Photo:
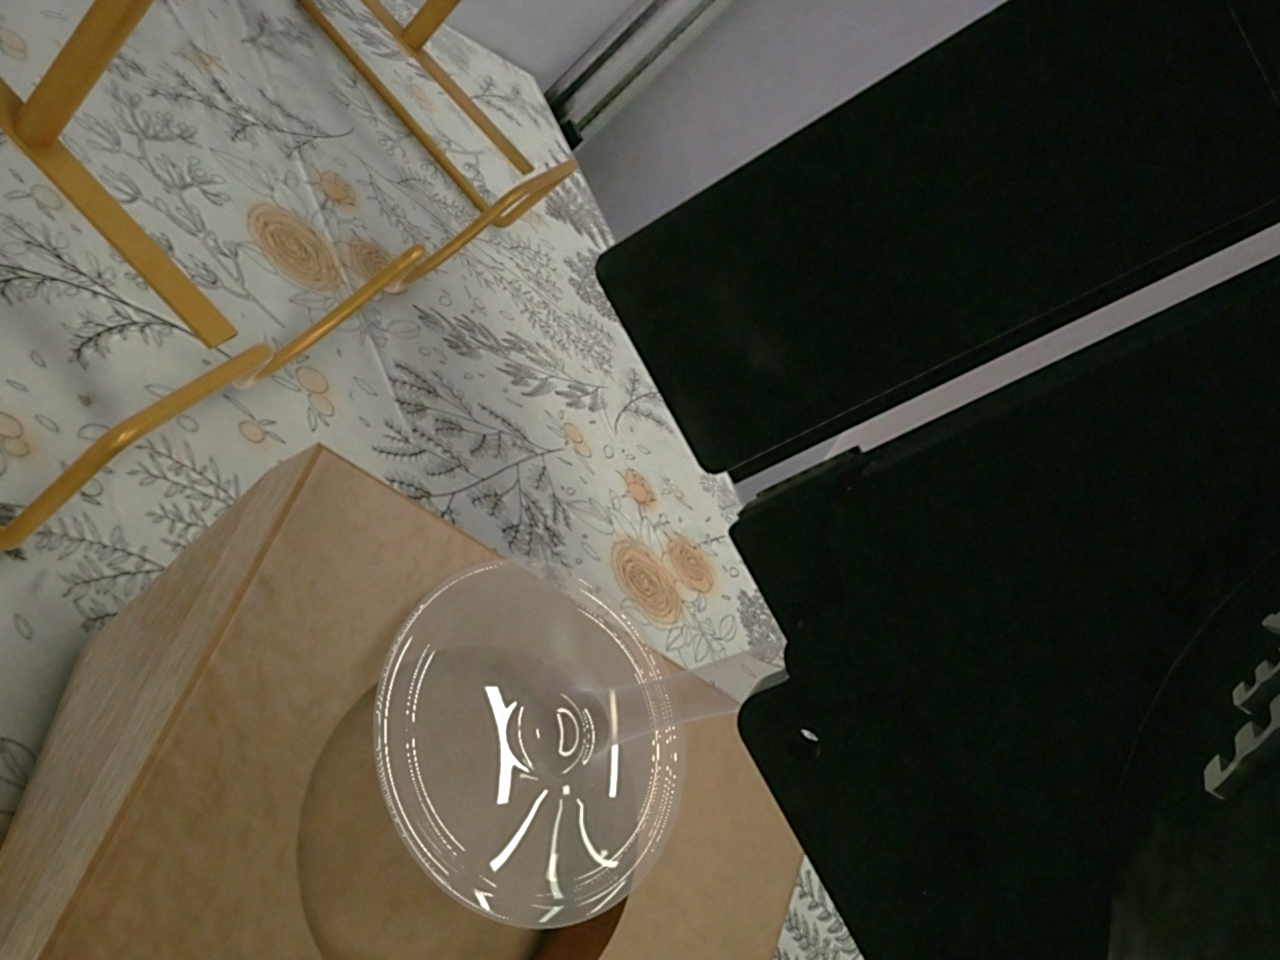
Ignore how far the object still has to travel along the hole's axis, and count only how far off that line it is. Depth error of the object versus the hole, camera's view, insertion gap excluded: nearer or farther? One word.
farther

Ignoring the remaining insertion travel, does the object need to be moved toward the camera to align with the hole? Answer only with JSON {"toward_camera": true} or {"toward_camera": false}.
{"toward_camera": true}

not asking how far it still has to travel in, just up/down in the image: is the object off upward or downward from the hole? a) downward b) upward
b

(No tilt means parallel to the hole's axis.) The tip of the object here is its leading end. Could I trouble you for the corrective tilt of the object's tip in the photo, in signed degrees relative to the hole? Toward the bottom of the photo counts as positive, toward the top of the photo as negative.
-7°

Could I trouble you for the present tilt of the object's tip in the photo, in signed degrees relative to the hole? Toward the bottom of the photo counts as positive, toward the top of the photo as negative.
+7°

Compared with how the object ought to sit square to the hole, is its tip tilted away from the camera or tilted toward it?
Toward it

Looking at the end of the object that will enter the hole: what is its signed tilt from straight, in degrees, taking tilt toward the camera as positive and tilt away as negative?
3°

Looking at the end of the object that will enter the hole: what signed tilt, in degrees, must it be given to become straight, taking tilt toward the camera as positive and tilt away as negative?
-3°
